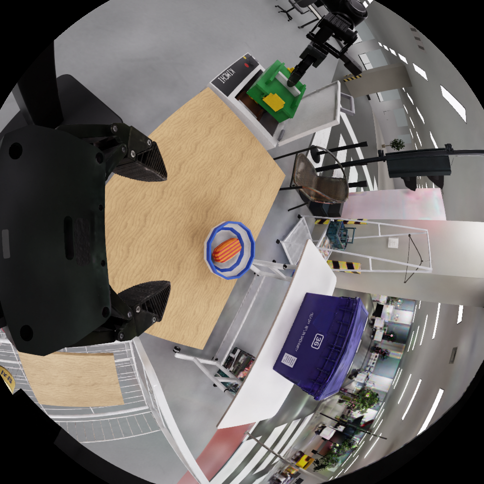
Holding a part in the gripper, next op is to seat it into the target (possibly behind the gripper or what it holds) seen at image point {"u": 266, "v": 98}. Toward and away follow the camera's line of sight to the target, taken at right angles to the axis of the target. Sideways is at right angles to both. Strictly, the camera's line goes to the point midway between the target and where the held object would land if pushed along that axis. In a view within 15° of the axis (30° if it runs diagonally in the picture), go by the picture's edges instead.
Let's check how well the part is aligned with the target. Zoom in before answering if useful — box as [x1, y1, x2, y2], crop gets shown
[210, 30, 340, 160]
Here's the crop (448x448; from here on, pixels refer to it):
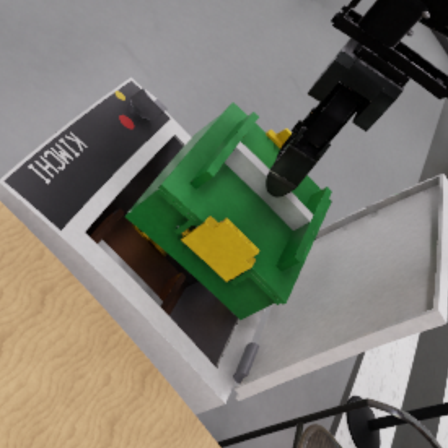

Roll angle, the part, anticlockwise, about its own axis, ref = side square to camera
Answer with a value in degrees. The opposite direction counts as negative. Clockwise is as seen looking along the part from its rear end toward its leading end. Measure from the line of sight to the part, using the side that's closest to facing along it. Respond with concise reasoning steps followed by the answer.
Across its leading end, its midline runs from (162, 170) to (267, 267)
Square to the camera, that would run from (169, 165) to (261, 274)
So it's rolled about 13° anticlockwise
Final answer: 13

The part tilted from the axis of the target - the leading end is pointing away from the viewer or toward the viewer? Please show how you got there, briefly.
If it were straight, the part would be seen about 62° from end-on
It's seen about 56° from end-on
Its rear end leans 62 - 56 = 6° toward the viewer, so its leading end points away from the viewer
Final answer: away

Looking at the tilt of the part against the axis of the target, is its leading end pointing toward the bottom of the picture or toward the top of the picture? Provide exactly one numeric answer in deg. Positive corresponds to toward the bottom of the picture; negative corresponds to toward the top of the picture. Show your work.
Leading end at (217, 218)
50 mm back along its center line: (251, 196)
If it were straight, that would be at (256, 198)
The difference has a component of 3.7 px toward the top of the picture
At about 1.0 px/mm, that's 3.7 / 1.0 = 3.7 mm
Its rear end leans asin(3.7 / 50) = 4° that way, so its leading end points toward the bottom of the picture
Final answer: 4

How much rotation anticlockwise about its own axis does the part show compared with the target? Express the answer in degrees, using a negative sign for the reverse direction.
1

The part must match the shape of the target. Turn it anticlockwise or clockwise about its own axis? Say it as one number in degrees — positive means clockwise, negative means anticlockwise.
1

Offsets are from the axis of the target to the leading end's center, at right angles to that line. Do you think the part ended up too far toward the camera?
No

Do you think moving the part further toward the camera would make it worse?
No

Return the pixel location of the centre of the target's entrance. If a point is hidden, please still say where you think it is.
(195, 237)

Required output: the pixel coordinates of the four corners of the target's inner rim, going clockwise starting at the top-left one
(174, 133), (272, 245), (217, 368), (84, 232)

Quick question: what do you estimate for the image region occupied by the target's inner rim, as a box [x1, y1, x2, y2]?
[84, 133, 272, 368]

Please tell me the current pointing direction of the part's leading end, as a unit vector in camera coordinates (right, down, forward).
[-0.54, -0.08, 0.84]

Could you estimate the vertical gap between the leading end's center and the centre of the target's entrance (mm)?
21.4 mm

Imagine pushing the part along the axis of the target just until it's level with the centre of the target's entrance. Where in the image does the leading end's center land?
(201, 227)
